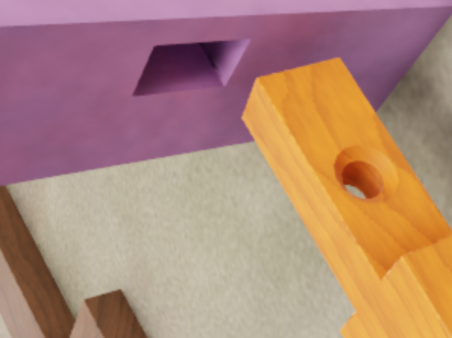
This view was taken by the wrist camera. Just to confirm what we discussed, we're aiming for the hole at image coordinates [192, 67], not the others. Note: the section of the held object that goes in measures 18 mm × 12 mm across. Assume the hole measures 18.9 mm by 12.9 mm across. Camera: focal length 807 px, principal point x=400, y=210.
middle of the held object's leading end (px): x=290, y=86
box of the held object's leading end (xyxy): [240, 56, 340, 117]
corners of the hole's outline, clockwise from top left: x=154, y=45, x=251, y=38, x=225, y=85, x=131, y=96
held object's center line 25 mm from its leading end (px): x=358, y=196
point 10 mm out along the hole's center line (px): x=218, y=112
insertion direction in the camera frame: [-0.51, -0.82, 0.28]
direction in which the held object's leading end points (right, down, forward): [-0.52, -0.81, 0.27]
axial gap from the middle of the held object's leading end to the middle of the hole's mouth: 7.1 mm
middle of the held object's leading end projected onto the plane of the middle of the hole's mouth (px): x=272, y=57
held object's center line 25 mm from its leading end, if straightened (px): x=356, y=196
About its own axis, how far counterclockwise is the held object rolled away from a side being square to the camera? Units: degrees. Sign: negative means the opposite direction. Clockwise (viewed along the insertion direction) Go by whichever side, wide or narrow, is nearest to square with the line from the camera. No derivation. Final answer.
-33
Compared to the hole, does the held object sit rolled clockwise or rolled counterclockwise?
counterclockwise
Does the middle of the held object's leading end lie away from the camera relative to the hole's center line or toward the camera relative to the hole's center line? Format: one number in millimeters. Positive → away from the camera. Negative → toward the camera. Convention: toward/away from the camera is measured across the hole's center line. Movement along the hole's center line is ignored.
10.4
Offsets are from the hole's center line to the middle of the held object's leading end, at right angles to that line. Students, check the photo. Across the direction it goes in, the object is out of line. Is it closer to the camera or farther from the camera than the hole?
Farther
